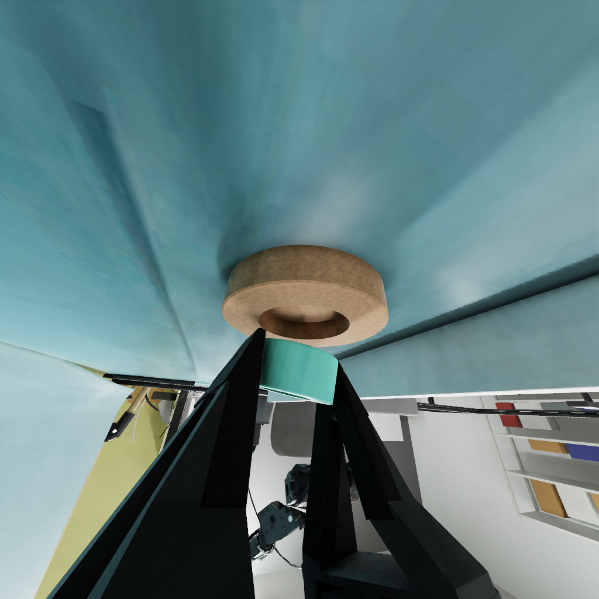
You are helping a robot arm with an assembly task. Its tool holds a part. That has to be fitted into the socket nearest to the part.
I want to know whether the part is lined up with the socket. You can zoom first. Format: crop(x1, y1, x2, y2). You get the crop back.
crop(170, 250, 370, 450)
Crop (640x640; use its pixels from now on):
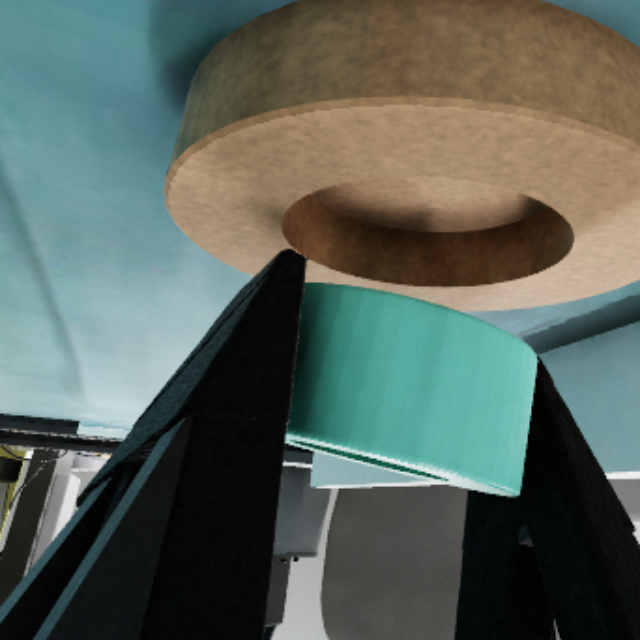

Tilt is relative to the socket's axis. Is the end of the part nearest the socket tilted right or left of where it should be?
right

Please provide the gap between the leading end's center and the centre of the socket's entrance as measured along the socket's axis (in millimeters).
13

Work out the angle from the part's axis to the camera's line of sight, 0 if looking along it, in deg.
78

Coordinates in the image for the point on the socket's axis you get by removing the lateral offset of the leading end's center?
(422, 325)

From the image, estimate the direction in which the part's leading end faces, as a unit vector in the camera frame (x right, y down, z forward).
[0.22, -0.86, 0.45]

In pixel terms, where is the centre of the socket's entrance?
(426, 242)

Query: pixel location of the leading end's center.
(400, 330)

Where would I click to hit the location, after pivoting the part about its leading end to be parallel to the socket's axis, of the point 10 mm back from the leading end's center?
(395, 397)

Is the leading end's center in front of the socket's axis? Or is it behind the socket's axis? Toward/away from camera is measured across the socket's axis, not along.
Behind

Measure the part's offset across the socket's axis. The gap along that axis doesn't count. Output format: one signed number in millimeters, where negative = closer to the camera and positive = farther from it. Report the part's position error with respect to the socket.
4

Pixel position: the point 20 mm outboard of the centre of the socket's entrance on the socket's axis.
(420, 370)

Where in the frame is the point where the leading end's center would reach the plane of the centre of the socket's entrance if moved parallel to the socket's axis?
(405, 250)

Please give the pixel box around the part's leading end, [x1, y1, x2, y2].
[266, 280, 537, 370]

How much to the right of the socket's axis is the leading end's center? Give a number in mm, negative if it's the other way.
-3

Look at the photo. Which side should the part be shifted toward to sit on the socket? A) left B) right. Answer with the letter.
B
